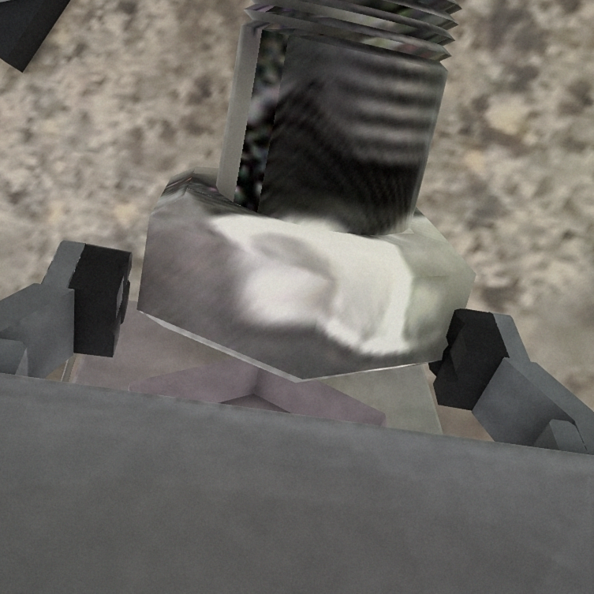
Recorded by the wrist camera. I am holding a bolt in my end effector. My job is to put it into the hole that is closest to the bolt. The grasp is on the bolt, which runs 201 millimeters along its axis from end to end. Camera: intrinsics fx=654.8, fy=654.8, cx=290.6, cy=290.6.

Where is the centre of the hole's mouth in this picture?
[258, 451]
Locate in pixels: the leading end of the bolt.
[288, 317]
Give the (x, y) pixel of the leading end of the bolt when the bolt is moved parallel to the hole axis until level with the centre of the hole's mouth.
[270, 404]
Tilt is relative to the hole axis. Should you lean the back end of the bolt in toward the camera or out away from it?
toward
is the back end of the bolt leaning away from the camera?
yes
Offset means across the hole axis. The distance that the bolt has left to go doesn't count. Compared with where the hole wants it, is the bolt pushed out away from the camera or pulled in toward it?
Pushed out
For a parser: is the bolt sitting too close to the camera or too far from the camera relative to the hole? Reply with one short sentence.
It is too far from the camera.
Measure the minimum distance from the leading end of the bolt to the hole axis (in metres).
0.019 m
